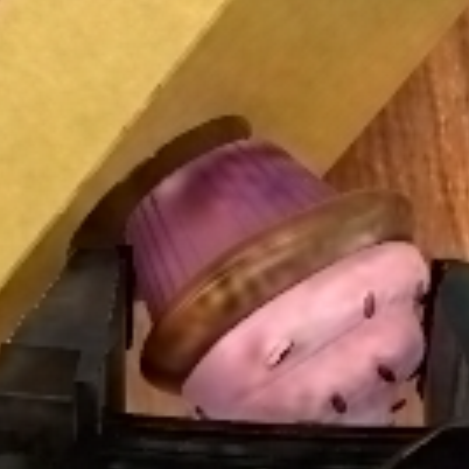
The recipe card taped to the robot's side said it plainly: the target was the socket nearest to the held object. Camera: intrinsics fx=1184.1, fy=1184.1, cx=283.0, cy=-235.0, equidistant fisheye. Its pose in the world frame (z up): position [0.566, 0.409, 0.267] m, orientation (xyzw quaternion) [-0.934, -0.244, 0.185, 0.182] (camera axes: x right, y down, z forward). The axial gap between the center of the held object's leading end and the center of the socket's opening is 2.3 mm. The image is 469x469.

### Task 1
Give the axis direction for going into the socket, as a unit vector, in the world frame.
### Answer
[-0.97, 0.25, 0.00]

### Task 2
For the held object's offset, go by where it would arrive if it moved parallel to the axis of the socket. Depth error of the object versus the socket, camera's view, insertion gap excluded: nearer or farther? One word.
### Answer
farther

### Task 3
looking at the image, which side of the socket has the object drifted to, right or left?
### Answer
right

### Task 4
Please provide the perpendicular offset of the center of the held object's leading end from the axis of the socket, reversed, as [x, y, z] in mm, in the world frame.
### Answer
[-1.2, -4.8, 4.9]

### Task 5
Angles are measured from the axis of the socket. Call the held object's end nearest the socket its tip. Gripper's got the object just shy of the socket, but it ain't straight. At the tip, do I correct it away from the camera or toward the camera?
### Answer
Toward

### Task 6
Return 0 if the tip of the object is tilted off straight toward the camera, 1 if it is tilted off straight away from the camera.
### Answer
1

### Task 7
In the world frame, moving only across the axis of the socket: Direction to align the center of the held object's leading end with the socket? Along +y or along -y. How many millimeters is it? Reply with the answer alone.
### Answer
4.8 mm -y

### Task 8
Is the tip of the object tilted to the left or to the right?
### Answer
The tip is tilted to the right.

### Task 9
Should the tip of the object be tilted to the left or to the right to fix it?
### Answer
The tip should be tilted to the left.

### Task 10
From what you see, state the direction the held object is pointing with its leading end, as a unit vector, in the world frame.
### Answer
[-0.93, 0.36, -0.08]

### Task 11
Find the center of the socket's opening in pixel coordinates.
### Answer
(161, 197)

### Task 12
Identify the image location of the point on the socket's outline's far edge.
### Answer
(184, 221)

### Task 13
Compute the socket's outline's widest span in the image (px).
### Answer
233

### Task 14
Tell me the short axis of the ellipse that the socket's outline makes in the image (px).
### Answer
73

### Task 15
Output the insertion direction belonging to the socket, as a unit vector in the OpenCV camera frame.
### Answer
[-0.66, -0.58, 0.48]

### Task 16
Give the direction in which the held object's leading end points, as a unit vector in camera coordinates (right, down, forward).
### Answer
[-0.55, -0.62, 0.57]

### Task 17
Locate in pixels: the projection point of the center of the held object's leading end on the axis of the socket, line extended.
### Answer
(169, 206)

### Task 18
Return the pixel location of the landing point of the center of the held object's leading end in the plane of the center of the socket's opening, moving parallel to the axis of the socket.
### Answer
(191, 180)
